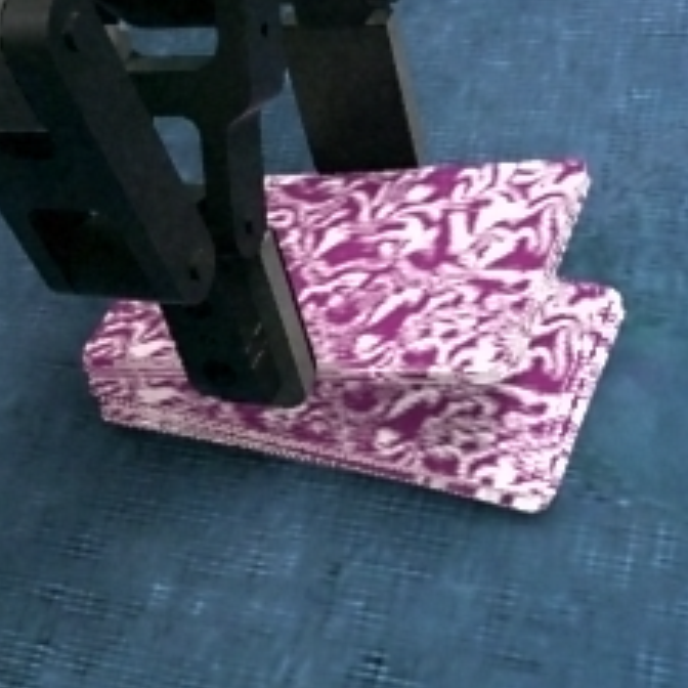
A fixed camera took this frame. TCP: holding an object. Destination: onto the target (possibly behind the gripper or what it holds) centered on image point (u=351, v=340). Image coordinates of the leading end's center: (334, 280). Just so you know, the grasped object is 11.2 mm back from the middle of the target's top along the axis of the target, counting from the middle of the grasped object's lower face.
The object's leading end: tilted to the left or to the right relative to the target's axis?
right
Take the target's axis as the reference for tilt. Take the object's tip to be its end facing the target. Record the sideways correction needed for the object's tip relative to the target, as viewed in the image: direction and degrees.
Left, 14°
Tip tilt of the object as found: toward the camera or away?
As found, the tip is tilted 5° toward the camera.
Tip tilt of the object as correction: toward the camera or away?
As correction, the tip should be tilted 5° away from the camera.
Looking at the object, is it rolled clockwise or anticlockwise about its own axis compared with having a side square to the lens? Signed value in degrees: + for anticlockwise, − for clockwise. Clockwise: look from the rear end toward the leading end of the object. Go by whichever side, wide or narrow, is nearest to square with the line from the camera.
-33
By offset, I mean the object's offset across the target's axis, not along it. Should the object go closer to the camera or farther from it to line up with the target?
Closer
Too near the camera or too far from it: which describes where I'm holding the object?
Too far from it.
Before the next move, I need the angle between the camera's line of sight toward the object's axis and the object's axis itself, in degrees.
55
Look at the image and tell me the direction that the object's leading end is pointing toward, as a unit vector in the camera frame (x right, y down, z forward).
[0.38, 0.73, 0.56]
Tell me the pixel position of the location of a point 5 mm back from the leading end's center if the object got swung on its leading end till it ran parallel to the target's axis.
(333, 261)
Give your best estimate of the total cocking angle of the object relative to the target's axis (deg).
15
